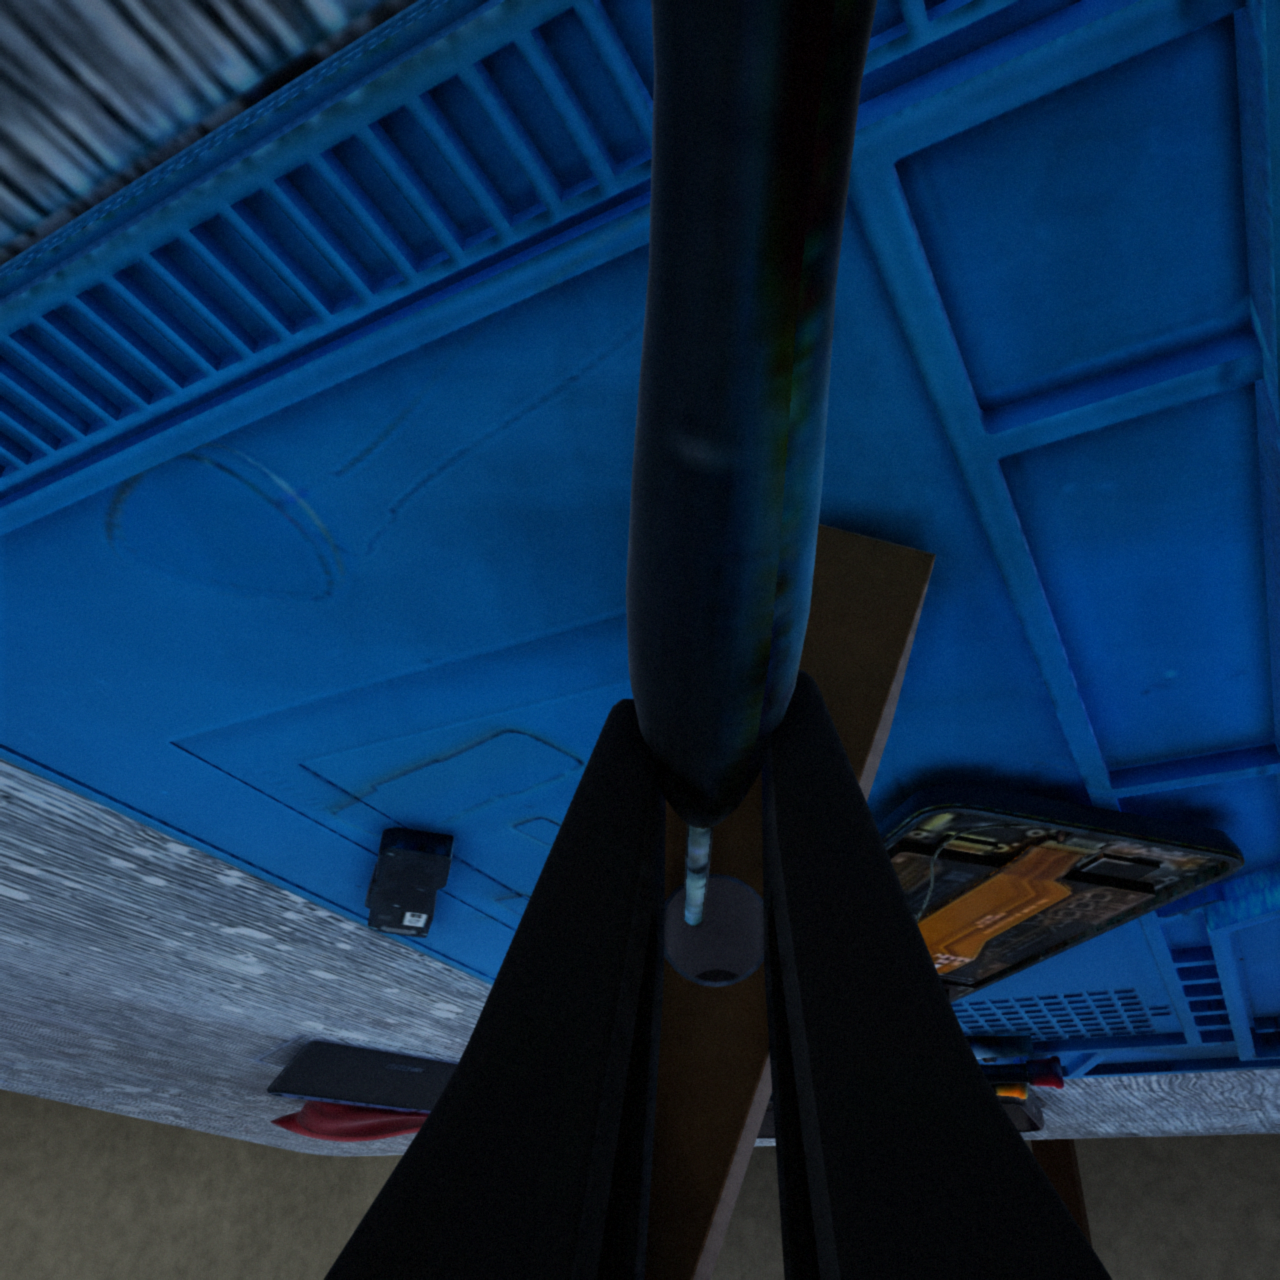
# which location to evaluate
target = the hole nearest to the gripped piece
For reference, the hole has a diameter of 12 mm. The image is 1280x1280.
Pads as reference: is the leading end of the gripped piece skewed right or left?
left
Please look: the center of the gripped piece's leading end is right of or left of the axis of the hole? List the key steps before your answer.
Leading end at [693, 922], hole at [714, 928]
Gap along the axis ≈ 0.9 mm
Pushed straight in, it lands at [693, 925]
Its miss has a component of 21.2 px left
Scale that way ≈ 8.68 px/mm
Offset = 21.2 / 8.68 = 2.4 mm
=> left
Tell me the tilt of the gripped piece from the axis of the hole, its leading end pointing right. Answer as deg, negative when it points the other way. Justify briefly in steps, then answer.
Leading end at [693, 922]
50 mm back along its center line: [709, 713]
If it were straight, that would be at [671, 696]
The difference has a component of 36.6 px right
At about 13.6 px/mm, that's 36.6 / 13.6 = 2.7 mm
Its rear end leans asin(2.7 / 50) = 3° that way, so its leading end points left
=> -3
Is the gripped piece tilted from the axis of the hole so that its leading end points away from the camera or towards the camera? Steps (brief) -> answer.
Leading end at [693, 922]
50 mm back along its center line: [709, 713]
If it were straight, that would be at [671, 696]
The difference has a component of 18.0 px towards the camera
At about 11.71 px/mm, that's 18.0 / 11.71 = 1.5 mm
Its rear end leans asin(1.5 / 50) = 2° that way, so its leading end points away from the camera
=> away
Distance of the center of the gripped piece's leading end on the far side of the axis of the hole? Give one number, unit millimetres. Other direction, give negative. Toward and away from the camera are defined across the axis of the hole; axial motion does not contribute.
0.5
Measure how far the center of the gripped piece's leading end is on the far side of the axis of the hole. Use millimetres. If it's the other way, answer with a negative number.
0.5
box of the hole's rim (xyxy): [662, 877, 767, 982]
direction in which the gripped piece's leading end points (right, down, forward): [0.02, 0.54, 0.84]
